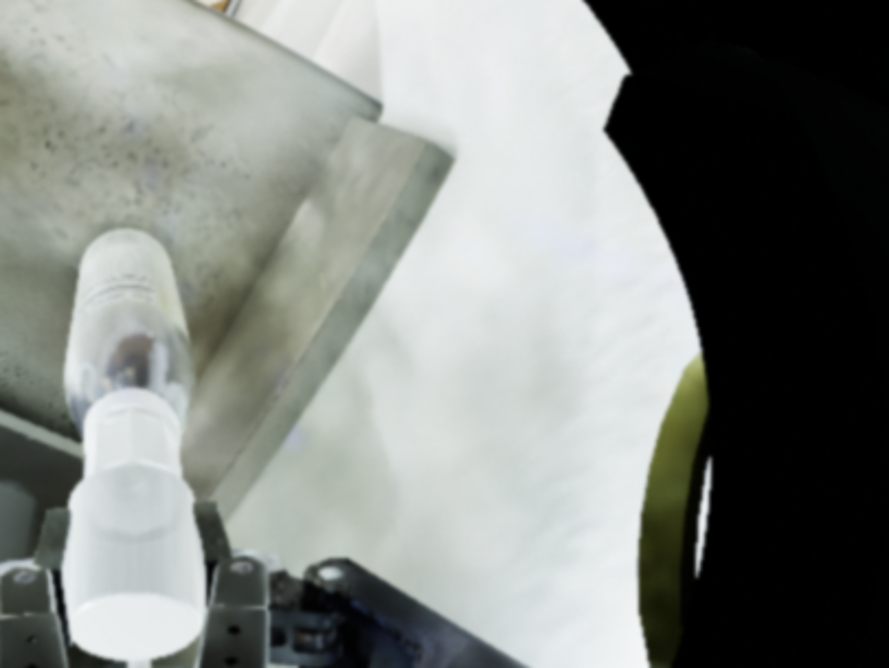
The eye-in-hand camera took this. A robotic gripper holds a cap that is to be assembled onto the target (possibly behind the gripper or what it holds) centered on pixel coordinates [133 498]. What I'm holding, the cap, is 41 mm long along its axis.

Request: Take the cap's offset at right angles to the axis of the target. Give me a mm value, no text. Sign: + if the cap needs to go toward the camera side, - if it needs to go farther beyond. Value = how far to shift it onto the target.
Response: -1.6
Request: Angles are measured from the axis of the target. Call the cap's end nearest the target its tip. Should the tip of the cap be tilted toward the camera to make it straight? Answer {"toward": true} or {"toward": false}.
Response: {"toward": false}
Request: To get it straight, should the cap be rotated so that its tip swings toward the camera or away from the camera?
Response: Away from the camera
